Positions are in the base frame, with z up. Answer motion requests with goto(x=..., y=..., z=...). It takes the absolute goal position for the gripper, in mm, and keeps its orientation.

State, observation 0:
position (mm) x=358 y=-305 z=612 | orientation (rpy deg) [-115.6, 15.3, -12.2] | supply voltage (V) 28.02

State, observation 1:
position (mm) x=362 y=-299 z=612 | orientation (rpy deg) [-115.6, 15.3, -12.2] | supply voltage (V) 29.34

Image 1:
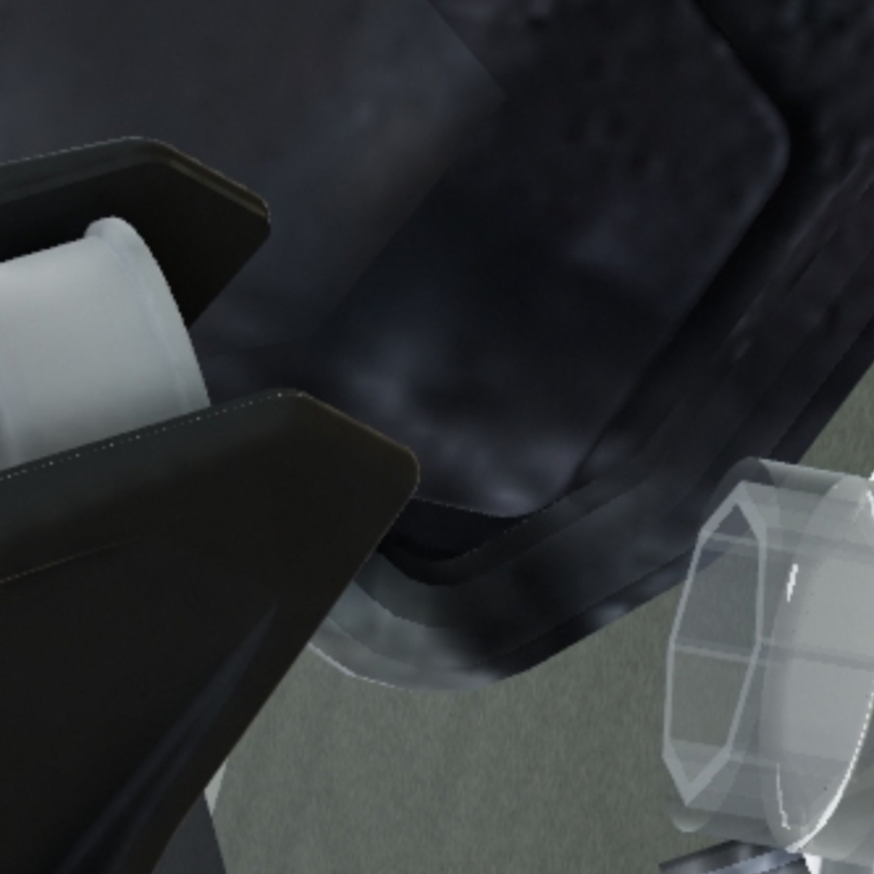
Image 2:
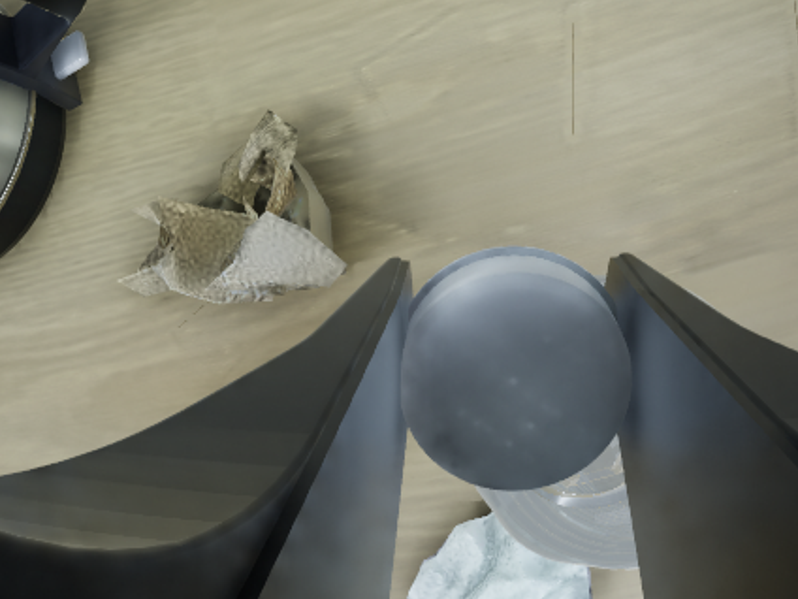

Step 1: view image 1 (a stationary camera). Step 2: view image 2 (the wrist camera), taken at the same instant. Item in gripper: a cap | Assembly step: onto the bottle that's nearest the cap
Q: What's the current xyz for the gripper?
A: x=362 y=-299 z=612
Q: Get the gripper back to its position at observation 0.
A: goto(x=358, y=-305, z=612)
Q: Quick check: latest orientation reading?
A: [-115.6, 15.3, -12.2]
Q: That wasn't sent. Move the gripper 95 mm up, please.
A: goto(x=362, y=-299, z=707)
